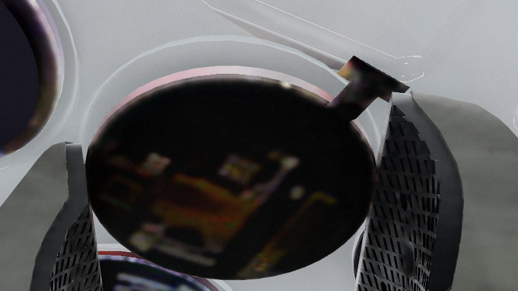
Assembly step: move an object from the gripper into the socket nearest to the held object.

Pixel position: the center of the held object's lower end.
(230, 178)
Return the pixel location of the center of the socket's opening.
(230, 164)
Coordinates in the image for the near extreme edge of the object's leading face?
(242, 63)
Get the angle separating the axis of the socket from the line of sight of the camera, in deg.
44°
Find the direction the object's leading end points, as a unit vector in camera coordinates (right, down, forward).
[0.02, -0.72, 0.70]
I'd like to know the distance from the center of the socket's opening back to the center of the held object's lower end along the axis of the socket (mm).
2.5 mm
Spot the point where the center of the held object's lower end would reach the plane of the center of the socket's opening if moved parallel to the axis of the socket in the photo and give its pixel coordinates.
(231, 167)
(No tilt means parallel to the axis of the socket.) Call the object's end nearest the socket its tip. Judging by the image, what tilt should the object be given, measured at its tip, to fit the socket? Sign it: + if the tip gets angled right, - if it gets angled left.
3°
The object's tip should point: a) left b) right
b
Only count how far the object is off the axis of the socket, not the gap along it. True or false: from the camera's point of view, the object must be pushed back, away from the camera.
False
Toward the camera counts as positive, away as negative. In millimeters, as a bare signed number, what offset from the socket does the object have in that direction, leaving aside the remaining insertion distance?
-0.7
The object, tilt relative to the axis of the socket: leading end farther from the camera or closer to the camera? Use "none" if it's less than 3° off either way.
none
